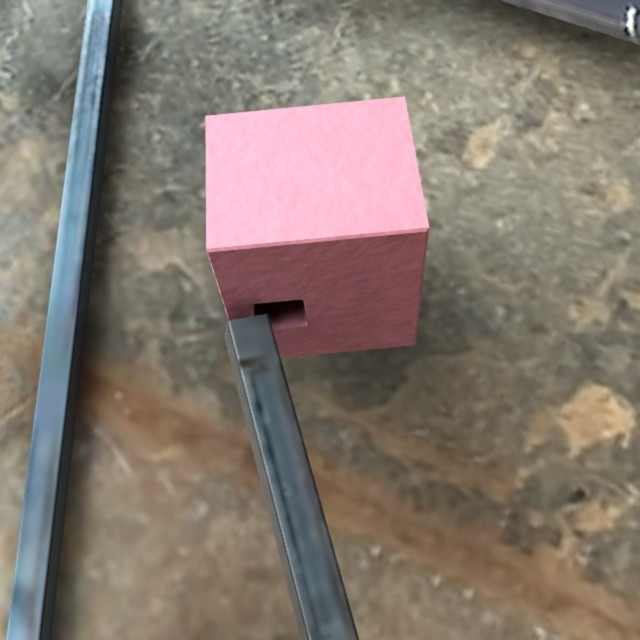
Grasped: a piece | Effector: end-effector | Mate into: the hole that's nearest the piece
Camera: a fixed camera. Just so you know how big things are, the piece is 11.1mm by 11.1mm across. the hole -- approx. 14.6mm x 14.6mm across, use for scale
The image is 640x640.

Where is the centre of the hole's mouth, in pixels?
(278, 315)
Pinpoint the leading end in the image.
(245, 325)
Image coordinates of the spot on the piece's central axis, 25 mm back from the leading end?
(269, 413)
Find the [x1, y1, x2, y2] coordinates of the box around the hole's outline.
[248, 299, 307, 331]
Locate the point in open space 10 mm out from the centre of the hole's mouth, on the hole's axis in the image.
(280, 348)
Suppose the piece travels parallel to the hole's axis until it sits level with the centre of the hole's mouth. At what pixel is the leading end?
(245, 311)
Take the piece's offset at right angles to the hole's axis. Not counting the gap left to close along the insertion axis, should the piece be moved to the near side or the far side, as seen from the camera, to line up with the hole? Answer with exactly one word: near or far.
far
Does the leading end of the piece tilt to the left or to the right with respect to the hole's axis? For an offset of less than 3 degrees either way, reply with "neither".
left
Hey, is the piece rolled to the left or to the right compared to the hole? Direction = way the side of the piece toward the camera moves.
right
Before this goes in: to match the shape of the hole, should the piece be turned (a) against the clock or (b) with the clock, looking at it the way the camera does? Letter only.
a
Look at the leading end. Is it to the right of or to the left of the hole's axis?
left
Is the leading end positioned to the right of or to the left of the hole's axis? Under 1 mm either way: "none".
left
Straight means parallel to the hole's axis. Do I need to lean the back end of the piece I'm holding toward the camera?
Yes.
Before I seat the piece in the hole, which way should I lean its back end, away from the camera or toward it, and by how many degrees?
Toward the camera, by 6 degrees.
